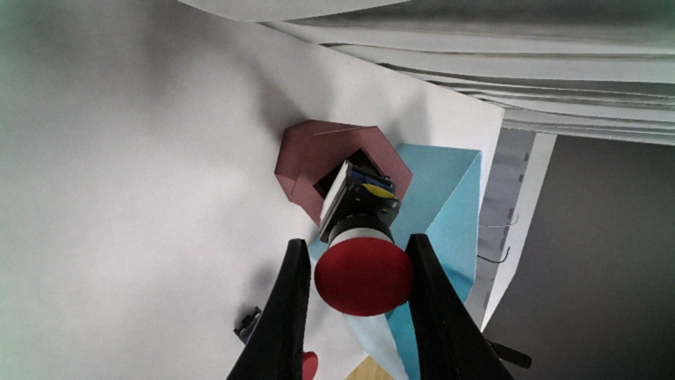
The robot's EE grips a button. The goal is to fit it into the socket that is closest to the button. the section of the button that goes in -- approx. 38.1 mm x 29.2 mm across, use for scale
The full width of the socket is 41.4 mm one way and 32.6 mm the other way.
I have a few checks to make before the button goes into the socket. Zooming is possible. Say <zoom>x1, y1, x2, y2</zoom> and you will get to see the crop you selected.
<zoom>220, 90, 440, 310</zoom>
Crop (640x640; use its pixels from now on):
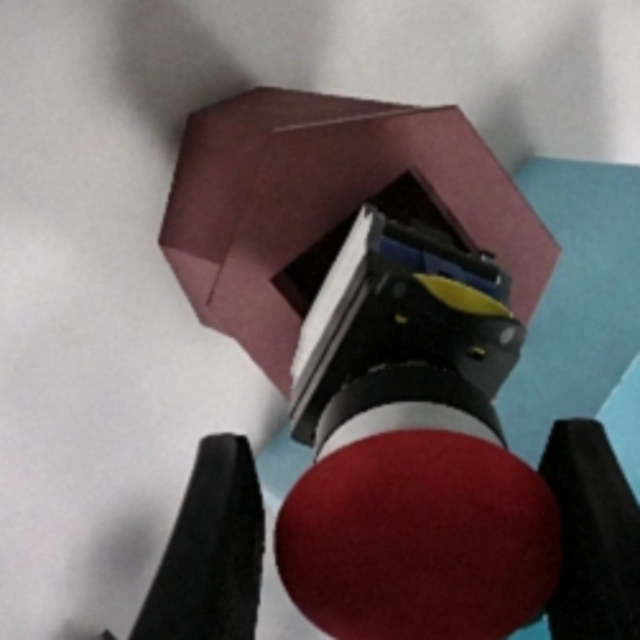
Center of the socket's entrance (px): (385, 278)
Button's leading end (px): (394, 291)
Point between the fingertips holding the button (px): (405, 455)
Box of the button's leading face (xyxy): [299, 194, 494, 376]
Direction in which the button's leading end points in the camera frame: [0.02, -0.47, 0.88]
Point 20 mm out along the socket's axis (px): (396, 298)
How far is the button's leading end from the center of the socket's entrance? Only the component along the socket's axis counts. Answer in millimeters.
Can't tell exactly from nearly end-on: about 6 to 25 mm. A side view would settle it.
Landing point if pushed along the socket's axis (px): (387, 279)
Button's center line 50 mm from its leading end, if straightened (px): (433, 363)
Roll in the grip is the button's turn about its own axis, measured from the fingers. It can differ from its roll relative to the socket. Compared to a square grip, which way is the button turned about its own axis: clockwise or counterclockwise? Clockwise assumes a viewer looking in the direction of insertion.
Clockwise
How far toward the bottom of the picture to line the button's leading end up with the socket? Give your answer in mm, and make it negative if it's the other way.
-0.3
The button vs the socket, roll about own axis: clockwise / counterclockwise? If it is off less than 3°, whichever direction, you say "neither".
Counterclockwise
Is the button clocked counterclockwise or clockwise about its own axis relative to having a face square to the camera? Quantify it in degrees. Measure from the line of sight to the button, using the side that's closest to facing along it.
Clockwise, 31°
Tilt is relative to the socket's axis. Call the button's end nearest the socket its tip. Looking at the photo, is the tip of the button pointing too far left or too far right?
It's pointing too far right.
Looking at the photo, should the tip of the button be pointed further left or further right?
It should be pointed further left.
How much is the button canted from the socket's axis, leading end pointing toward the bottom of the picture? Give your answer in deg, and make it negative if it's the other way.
-16
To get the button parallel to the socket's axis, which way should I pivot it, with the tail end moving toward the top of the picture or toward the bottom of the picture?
Up
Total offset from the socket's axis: 0.6 mm
